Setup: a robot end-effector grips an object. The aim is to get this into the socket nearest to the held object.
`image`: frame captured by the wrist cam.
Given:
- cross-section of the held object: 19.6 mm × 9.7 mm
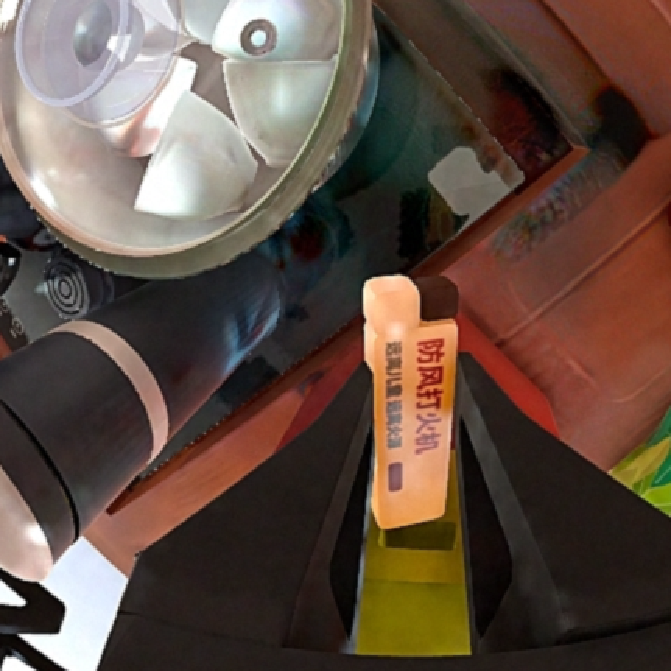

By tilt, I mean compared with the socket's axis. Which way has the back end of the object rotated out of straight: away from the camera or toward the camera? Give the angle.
Toward the camera, 5°

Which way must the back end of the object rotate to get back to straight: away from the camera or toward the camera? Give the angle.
Away from the camera, 5°

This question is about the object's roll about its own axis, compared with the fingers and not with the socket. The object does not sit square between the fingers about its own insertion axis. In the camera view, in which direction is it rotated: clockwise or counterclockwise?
Counterclockwise

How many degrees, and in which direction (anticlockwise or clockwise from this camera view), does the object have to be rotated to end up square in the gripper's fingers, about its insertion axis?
17°, clockwise

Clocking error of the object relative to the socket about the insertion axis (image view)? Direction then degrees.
CCW 22 deg

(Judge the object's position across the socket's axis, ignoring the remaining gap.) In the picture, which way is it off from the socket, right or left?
left

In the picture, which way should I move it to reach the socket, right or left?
right

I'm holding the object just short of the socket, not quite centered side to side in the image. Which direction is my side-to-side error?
Leftward.
